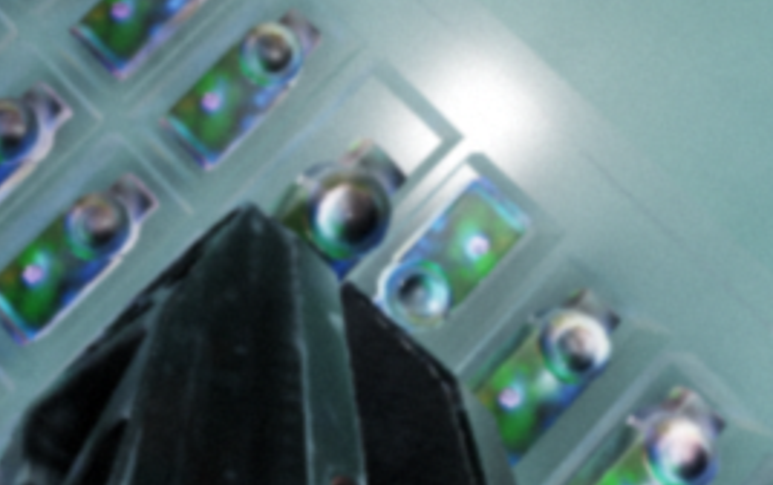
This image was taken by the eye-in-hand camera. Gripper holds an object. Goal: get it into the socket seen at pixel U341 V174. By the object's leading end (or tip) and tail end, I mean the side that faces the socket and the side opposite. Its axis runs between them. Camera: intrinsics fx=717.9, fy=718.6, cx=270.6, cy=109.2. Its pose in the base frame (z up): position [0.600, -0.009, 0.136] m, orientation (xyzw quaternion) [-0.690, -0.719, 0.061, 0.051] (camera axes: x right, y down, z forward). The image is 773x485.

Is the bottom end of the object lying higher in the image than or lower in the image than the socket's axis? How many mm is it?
lower, 10.3 mm
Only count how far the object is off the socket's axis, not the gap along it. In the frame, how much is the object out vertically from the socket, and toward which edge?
10.3 mm, toward the bottom edge
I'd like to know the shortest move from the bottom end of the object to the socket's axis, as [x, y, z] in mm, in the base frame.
[-10.6, 8.1, 0.0]
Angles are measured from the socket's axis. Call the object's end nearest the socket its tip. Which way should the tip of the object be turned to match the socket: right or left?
Right
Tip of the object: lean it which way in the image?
Right
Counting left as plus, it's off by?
8.5 mm
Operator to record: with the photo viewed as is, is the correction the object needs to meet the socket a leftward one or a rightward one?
Rightward
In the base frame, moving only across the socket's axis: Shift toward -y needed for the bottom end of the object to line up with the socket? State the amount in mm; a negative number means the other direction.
-8.1
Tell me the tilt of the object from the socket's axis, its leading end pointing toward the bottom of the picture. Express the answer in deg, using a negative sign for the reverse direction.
-14
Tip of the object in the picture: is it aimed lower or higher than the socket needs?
higher
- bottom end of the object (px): (297, 235)
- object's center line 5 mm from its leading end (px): (308, 245)
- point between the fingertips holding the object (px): (290, 251)
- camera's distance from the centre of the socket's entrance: 12.7 cm
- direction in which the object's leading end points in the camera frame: [-0.26, -0.08, 0.96]
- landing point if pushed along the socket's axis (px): (293, 233)
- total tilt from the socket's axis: 21 degrees
